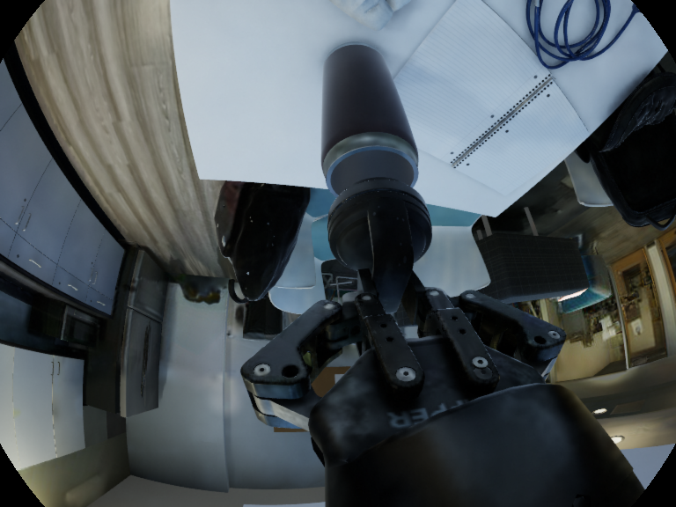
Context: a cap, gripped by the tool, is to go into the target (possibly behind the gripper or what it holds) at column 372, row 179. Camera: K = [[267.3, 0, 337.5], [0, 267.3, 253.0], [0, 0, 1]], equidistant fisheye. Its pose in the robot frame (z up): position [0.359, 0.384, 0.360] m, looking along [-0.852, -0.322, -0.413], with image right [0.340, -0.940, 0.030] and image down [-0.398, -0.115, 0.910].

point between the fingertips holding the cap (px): [383, 281]
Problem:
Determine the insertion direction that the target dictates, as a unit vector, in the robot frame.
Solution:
[0.00, 0.00, -1.00]
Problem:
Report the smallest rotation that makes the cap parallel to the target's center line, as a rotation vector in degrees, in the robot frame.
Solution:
[7, -13, 0]
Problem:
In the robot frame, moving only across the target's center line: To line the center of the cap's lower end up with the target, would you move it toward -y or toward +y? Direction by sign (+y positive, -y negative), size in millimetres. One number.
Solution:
3.1
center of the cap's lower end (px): [377, 213]
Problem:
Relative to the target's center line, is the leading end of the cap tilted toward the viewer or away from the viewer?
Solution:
away
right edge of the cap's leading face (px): [420, 208]
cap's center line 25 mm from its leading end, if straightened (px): [380, 241]
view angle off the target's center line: 50°
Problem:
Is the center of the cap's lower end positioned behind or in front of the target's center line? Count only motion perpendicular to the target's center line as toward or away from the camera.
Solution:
behind
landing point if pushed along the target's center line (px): [373, 184]
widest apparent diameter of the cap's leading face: 87 px
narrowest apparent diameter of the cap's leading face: 64 px
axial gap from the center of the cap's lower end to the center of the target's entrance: 29.6 mm
